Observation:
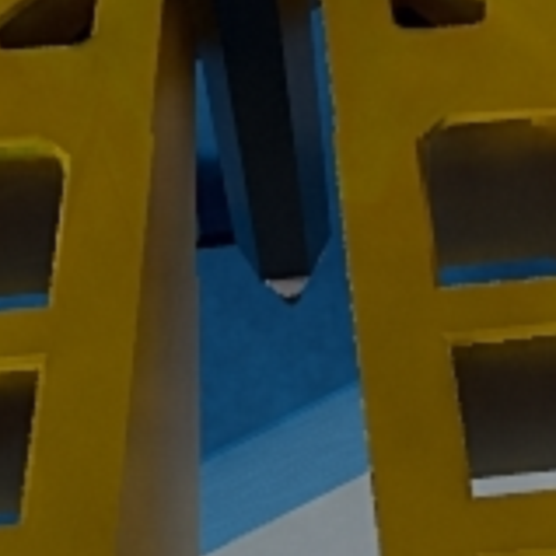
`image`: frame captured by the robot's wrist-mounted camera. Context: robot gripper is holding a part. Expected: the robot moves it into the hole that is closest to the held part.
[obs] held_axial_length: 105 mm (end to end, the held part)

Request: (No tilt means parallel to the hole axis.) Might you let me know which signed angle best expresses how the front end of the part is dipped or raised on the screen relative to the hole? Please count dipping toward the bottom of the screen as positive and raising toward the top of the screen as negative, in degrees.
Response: +6.7°
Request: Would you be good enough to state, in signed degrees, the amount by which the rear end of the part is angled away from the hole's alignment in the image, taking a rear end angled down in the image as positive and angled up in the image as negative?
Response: -6.7°
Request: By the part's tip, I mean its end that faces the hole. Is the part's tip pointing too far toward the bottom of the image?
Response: Yes
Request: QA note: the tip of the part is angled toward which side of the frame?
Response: Right
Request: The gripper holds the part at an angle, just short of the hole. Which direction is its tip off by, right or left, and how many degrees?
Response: Right, 2.1 degrees
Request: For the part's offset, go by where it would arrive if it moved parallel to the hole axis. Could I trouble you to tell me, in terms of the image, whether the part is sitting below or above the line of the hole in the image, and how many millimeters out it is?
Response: Below, 10.0 mm
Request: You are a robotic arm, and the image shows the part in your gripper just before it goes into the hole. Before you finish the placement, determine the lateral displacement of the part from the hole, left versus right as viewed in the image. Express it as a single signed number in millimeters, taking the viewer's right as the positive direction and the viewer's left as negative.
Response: +7.5 mm
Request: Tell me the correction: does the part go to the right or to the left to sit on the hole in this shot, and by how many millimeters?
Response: To the left, 7.5 millimeters
